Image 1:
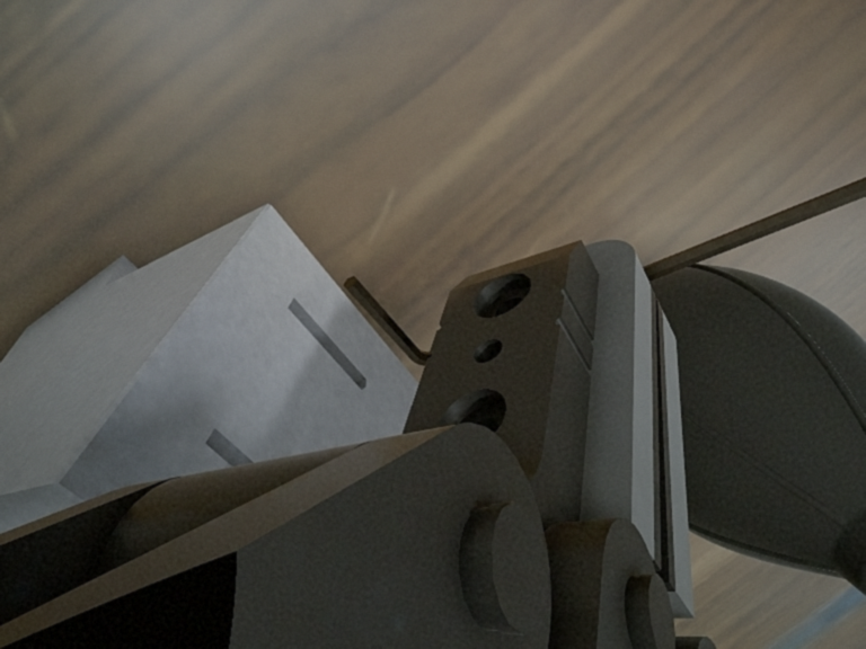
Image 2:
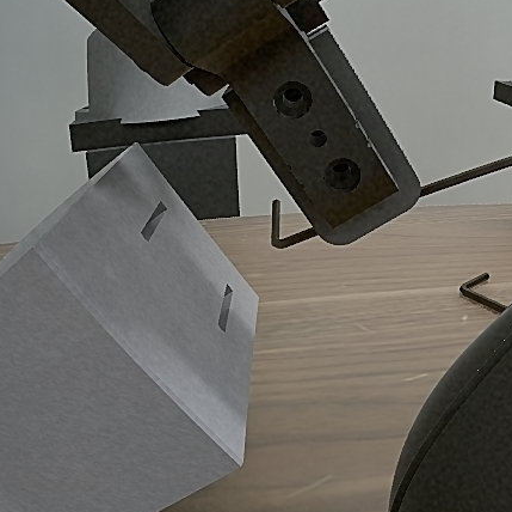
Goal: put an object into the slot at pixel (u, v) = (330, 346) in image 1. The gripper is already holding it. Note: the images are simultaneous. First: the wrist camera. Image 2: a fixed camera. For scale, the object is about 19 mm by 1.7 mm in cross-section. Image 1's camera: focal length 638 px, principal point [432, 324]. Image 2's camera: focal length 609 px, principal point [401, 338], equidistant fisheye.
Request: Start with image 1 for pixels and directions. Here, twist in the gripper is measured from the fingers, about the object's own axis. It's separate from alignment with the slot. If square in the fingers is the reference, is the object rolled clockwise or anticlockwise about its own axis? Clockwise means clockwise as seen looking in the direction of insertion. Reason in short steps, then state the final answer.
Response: Across its leading end, its midline runs from [338, 287] to [418, 367]
Square in the fingers, that would run from [340, 278] to [418, 375]
So it's rolled about 10° anticlockwise
Answer: anticlockwise

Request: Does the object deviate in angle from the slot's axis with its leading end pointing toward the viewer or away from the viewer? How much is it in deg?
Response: toward, 10°

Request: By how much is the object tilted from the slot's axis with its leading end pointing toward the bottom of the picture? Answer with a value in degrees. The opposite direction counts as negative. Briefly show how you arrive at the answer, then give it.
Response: Leading end at [381, 330]
50 mm back along its center line: [786, 155]
If it were straight, that would be at [811, 195]
The difference has a component of 49.2 px toward the top of the picture
At about 10.4 px/mm, that's 49.2 / 10.4 = 4.7 mm
Its back end leans asin(4.7 / 50) = 5° that way, so its leading end points toward the bottom of the picture
Answer: 5

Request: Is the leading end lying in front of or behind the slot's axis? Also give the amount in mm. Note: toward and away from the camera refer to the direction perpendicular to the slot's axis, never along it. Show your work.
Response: Image 1: leading end at [381, 330], slot at [330, 346]
Image 2: leading end at [270, 226], slot at [225, 307]
Let g be the gap along the axis, d the offset away from image 1's camera, and s the offset downward in image 1
s ≈ -0.1 mm
In image 1 it looks 7.0 mm out along the axis: 0.76 g + 0.65 d = 7.0
In image 2 it looks -9.6 mm across the axis (down is positive): 0.97 d - 0.24 s = -9.6
Solving: g = 17.7 mm, d = -9.9 mm
Answer: in front, 9.9 mm

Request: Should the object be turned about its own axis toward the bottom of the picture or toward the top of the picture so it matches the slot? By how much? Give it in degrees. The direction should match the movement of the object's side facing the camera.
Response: up, 11°
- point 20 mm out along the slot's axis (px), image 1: [433, 314]
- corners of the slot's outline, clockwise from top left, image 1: [294, 297], [368, 381], [363, 392], [287, 307]
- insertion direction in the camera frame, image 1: [-0.82, 0.25, 0.52]
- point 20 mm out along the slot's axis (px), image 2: [299, 259]
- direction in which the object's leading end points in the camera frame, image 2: [-0.94, 0.34, 0.06]
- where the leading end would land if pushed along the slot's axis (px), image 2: [206, 268]
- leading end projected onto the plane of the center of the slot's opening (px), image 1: [286, 359]
